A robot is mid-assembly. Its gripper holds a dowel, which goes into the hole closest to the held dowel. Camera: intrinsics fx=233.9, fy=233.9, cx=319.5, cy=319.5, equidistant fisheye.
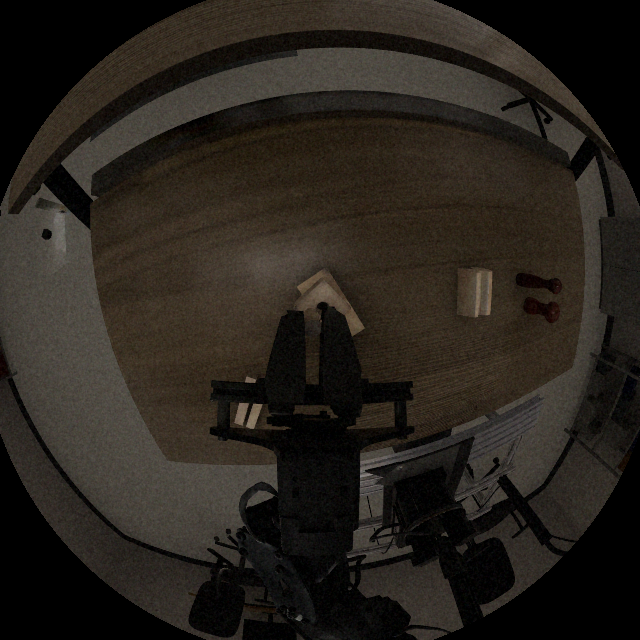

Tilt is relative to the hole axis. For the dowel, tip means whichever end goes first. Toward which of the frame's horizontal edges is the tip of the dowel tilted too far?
Toward the bottom edge

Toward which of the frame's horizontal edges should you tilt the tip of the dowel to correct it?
Toward the top edge
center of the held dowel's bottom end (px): [310, 314]
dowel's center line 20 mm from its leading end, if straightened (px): [310, 321]

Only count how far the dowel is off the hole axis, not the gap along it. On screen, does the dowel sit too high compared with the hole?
No

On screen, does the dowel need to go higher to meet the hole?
Yes
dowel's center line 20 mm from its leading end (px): [311, 319]
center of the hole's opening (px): [322, 308]
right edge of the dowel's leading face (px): [317, 314]
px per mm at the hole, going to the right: 1.4
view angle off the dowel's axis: 9 degrees

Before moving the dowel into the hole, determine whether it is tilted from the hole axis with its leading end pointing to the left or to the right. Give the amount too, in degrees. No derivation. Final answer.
1 degree left
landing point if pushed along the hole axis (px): [310, 314]
